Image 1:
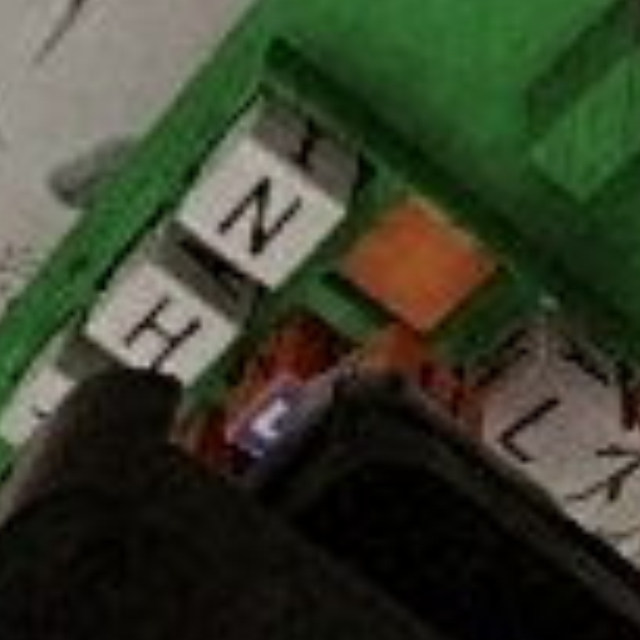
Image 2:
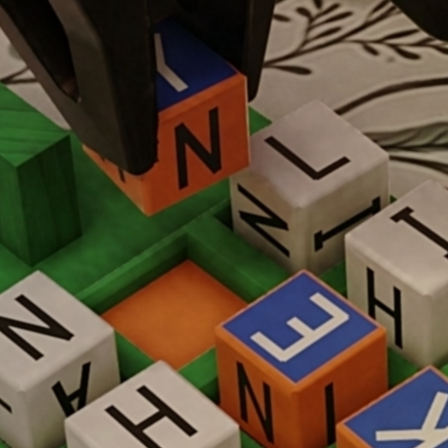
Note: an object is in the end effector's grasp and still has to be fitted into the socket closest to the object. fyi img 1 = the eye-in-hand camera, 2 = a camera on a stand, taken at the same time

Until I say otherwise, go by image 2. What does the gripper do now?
Roll the object 7.4° counterclockwise, as seen from its rear end. Then push it straight in.
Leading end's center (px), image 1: (396, 394)
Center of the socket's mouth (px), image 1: (414, 278)
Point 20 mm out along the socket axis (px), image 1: (403, 346)
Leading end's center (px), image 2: (166, 159)
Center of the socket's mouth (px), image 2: (179, 301)
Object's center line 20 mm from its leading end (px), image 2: (159, 65)
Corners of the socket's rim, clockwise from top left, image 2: (80, 300), (186, 232), (278, 301), (171, 372)
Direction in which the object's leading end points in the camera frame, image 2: [0.09, 0.69, 0.72]
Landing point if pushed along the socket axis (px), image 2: (180, 301)
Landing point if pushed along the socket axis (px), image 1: (414, 279)
